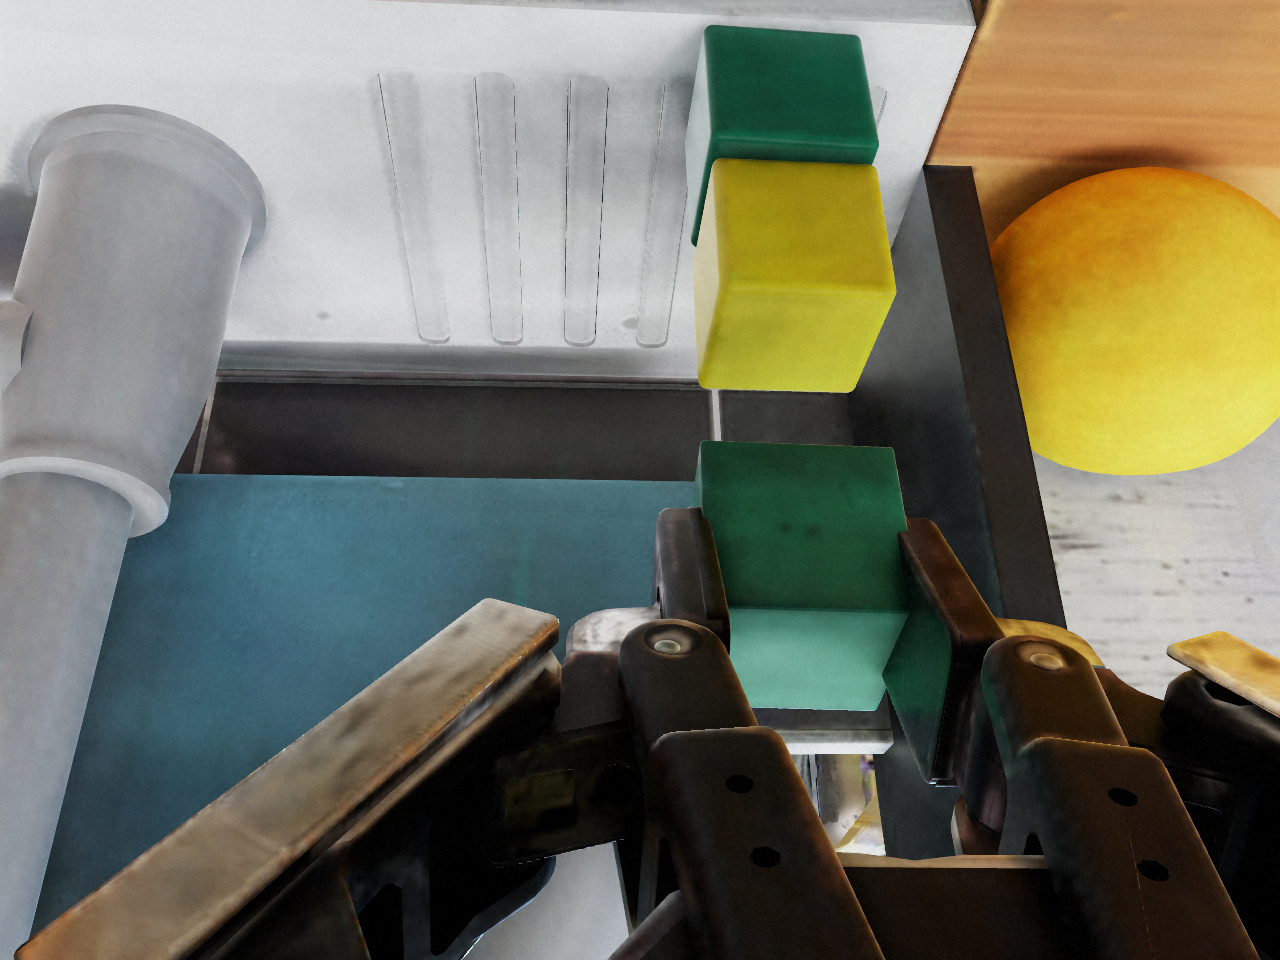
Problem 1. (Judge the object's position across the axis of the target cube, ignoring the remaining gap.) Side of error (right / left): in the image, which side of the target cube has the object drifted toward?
Left

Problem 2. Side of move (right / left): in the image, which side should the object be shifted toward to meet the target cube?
Right

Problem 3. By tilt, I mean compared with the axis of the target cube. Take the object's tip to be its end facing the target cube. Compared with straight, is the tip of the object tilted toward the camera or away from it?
The tip is tilted 9.6° away from the camera.

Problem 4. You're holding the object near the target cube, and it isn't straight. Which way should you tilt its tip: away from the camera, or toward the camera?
toward

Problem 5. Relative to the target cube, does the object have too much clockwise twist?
No.

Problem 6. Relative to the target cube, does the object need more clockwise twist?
Yes.

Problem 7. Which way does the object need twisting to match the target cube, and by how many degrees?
Clockwise, 1.5°
